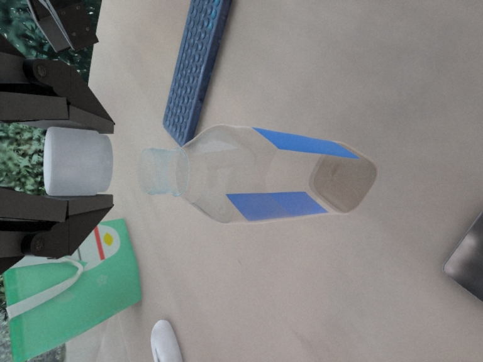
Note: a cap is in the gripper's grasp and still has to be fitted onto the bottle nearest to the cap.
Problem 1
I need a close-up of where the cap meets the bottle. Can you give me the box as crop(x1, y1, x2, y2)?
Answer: crop(30, 70, 200, 240)
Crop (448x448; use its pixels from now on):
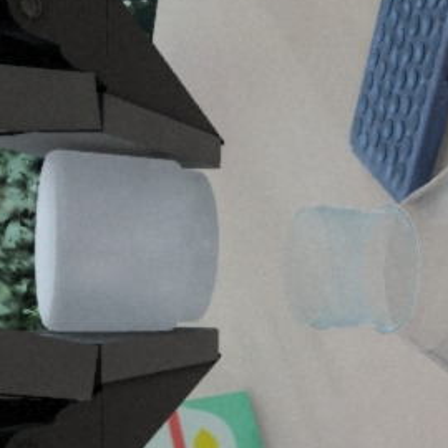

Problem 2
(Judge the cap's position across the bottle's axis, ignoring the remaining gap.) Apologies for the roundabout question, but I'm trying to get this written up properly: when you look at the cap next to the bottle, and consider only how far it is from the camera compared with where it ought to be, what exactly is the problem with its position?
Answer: It's too far from the camera

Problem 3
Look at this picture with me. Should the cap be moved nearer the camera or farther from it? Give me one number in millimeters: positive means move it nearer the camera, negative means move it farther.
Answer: +2.0 mm

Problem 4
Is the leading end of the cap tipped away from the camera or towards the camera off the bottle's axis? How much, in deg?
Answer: 0°
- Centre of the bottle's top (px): (315, 267)
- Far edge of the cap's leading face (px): (177, 246)
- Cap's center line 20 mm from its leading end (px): (75, 241)
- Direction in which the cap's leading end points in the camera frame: [0.77, 0.01, 0.64]
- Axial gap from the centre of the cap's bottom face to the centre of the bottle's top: 22.8 mm
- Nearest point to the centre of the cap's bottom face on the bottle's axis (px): (199, 263)
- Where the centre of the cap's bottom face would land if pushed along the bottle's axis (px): (311, 251)
